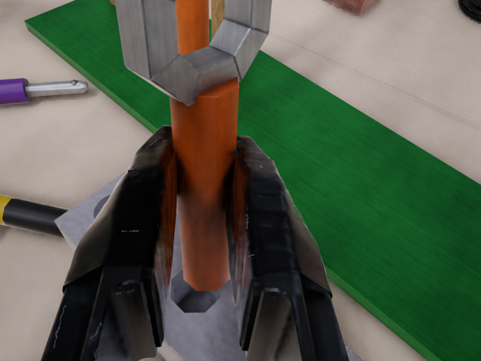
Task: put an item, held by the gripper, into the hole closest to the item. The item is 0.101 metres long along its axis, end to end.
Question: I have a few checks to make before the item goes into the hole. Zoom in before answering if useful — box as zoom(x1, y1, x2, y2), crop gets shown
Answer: zoom(120, 110, 330, 320)
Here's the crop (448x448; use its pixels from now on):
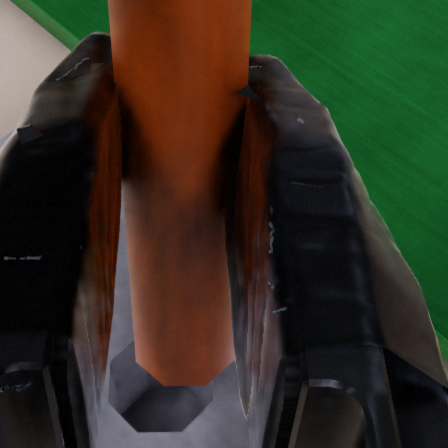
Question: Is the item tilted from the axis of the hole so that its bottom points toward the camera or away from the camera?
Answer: toward
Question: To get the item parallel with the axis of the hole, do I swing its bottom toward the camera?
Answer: no
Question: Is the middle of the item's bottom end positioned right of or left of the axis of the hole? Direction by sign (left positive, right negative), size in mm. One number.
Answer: -4.3
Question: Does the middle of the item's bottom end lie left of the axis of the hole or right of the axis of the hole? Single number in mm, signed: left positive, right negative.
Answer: -4.3
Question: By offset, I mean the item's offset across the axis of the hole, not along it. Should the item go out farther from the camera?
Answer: Yes
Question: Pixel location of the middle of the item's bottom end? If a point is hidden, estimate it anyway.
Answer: [185, 345]
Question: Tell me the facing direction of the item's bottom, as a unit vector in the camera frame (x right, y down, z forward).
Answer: [-0.05, 0.76, 0.65]
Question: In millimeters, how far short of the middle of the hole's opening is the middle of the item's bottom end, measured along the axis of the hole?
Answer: 18.2 mm
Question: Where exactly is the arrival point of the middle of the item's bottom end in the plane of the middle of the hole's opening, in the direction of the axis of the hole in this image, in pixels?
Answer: [186, 388]
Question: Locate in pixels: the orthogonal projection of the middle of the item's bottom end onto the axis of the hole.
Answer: [157, 336]
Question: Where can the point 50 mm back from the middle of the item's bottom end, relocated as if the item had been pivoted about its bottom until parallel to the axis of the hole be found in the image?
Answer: [181, 155]
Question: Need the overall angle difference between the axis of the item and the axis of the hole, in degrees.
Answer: 13°
